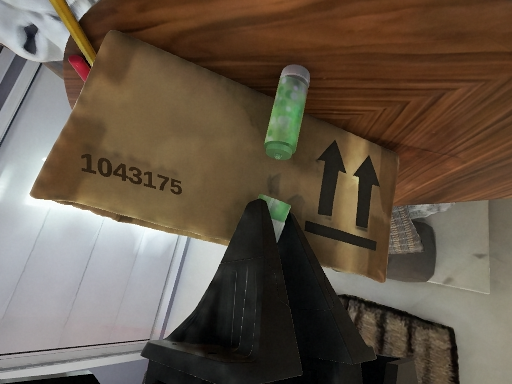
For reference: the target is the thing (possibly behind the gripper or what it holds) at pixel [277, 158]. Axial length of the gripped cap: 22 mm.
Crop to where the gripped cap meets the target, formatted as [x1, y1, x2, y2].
[230, 130, 330, 230]
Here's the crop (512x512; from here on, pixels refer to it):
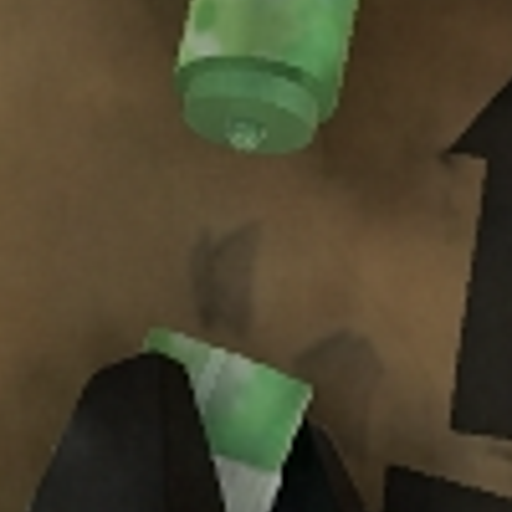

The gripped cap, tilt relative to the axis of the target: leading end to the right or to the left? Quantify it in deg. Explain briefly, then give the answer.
Leading end at [231, 356]
10 mm back along its center line: [197, 443]
If it were straight, that would be at [213, 446]
The difference has a component of 15.8 px to the left
At about 9.44 px/mm, that's 15.8 / 9.44 = 1.7 mm
Its rear end leans asin(1.7 / 10) = 10° that way, so its leading end points to the right
Answer: right, 10 degrees

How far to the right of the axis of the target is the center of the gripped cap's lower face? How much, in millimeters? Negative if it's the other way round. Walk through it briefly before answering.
Leading end at [231, 356], target at [243, 143]
Gap along the axis ≈ 23.8 mm
Pushed straight on, it lands at [273, 155]
Its miss has a component of 31.4 px to the right
Scale that way ≈ 8.96 px/mm
Offset = 31.4 / 8.96 = 3.5 mm
Answer: 3.5

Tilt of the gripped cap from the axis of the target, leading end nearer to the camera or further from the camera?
nearer
